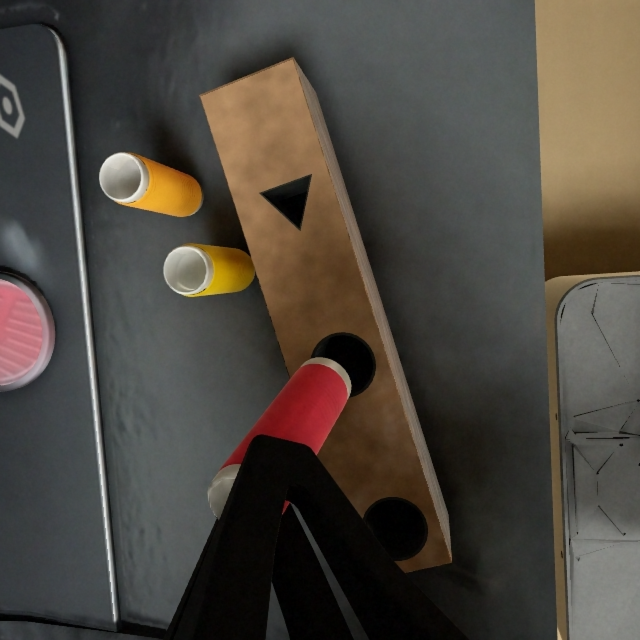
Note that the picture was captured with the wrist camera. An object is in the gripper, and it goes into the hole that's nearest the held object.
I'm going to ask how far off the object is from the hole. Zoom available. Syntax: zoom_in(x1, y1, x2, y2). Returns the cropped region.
zoom_in(270, 300, 420, 450)
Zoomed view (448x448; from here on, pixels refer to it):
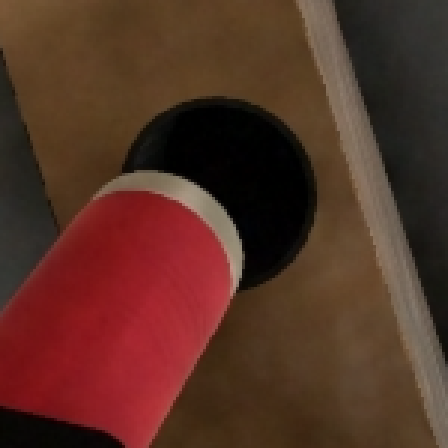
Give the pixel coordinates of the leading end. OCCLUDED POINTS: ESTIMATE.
[163, 245]
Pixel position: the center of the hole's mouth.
[217, 195]
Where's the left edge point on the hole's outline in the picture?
[128, 192]
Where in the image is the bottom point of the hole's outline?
[217, 284]
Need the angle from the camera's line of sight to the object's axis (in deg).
34.8
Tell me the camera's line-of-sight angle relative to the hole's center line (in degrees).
12.0
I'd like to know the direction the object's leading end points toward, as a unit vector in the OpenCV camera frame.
[0.32, -0.39, 0.86]
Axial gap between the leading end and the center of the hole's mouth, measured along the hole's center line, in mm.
Hard to tell when looking along the axis: roughly 28 to 50 mm. A side view would help.
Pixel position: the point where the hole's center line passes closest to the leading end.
[168, 248]
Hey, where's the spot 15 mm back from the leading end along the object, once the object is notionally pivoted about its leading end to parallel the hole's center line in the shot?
[135, 274]
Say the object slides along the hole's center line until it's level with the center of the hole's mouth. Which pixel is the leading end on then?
[212, 192]
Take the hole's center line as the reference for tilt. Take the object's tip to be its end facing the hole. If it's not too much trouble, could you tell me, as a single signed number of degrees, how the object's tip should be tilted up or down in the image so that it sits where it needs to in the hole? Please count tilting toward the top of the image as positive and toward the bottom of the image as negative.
-18.5°
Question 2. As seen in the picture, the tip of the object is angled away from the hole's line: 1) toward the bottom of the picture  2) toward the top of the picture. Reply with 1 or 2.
2
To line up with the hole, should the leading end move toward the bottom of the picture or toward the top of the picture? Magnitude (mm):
0.3 mm down
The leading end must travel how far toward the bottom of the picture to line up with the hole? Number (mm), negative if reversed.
0.3
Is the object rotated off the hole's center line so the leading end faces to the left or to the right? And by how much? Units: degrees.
9.3° right
